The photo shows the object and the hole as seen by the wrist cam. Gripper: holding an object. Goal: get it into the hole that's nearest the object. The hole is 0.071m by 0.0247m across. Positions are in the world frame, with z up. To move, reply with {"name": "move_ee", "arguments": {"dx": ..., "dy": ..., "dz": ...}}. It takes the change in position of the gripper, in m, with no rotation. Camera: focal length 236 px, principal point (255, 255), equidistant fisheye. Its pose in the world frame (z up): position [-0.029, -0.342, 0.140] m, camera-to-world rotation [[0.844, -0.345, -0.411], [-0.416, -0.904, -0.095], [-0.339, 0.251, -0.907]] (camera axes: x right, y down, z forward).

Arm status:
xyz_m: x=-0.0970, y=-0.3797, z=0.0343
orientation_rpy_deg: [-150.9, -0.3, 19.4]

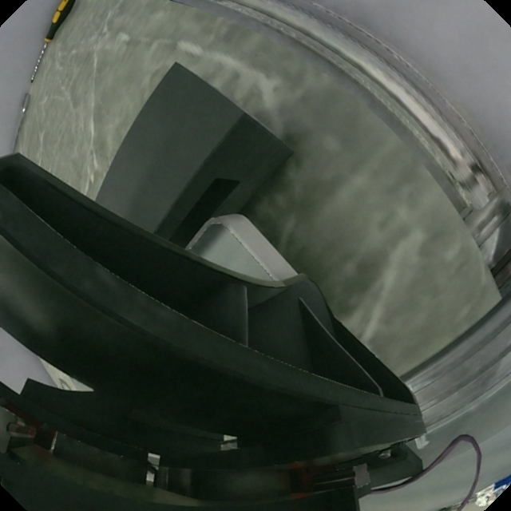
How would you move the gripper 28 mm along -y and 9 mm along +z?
{"name": "move_ee", "arguments": {"dx": 0.0000, "dy": -0.0280, "dz": 0.0090}}
